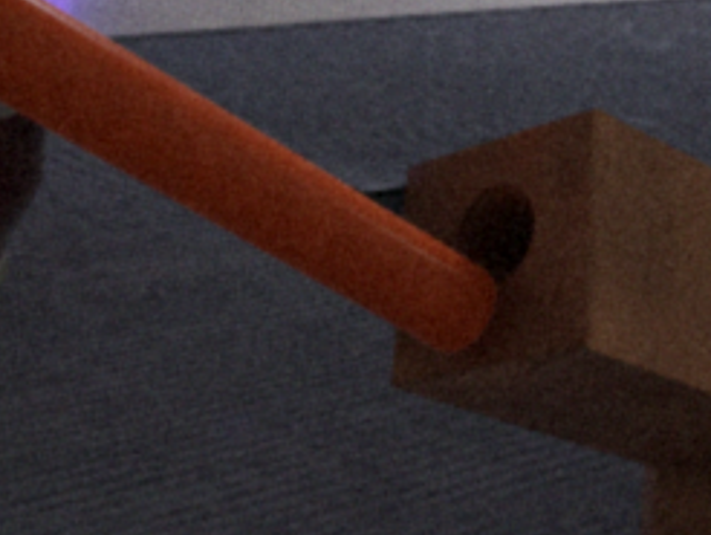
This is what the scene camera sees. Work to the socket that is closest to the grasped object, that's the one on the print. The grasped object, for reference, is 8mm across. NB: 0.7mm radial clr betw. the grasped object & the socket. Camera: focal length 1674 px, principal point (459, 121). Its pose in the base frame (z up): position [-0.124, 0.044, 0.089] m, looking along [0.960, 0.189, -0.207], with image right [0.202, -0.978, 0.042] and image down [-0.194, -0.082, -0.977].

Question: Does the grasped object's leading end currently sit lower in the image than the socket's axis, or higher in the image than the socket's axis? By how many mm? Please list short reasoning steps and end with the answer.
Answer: Leading end at (464, 311), socket at (493, 234)
Gap along the axis ≈ 1.3 mm
Pushed straight in, it lands at (474, 315)
Its miss has a component of 82.4 px down in the image
Scale that way ≈ 11.49 px/mm
Offset = 82.4 / 11.49 = 7.2 mm
So: lower, 7.2 mm

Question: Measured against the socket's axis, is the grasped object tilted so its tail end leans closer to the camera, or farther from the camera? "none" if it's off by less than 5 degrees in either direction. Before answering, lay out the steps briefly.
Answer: If it were straight, the grasped object would be seen about 47° from end-on
It's seen about 55° from end-on
Its tail end leans 55 - 47 = 8° farther from the camera, so its leading end points closer to the camera
So: farther

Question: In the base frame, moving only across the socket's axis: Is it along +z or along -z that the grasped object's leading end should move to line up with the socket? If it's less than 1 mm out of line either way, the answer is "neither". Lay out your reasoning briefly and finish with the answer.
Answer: Move down in the image ≈ -7.2 mm, along [-0.33, 0.26, -0.91]
Move farther from the camera ≈ 1.4 mm, along [0.63, 0.77, -0.01]
z: -7.2 × -0.91 + 1.4 × -0.01 = 6.5 mm
So: +z

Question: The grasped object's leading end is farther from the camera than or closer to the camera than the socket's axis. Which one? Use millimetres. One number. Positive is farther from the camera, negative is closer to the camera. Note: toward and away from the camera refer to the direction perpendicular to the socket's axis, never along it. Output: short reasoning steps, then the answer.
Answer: Leading end at (464, 311), socket at (493, 234)
Gap along the axis ≈ 1.3 mm
Pushed straight in, it lands at (474, 315)
Its miss has a component of 10.8 px closer to the camera
Scale that way ≈ 7.85 px/mm
Offset = 10.8 / 7.85 = 1.4 mm
So: -1.4

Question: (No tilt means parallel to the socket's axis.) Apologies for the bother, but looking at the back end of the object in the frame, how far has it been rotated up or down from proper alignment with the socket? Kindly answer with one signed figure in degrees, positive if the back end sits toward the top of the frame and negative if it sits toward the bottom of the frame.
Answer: +8°

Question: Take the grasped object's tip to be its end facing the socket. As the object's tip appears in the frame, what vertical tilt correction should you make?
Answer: Tip tilted up

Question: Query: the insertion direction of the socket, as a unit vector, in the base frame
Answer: [0.70, -0.58, -0.42]

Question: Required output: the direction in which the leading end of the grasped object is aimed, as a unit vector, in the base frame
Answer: [0.55, -0.64, -0.54]
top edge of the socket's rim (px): (513, 184)
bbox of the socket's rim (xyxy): [455, 183, 534, 286]
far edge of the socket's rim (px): (460, 222)
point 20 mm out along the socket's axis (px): (324, 164)
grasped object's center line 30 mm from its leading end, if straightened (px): (187, 211)
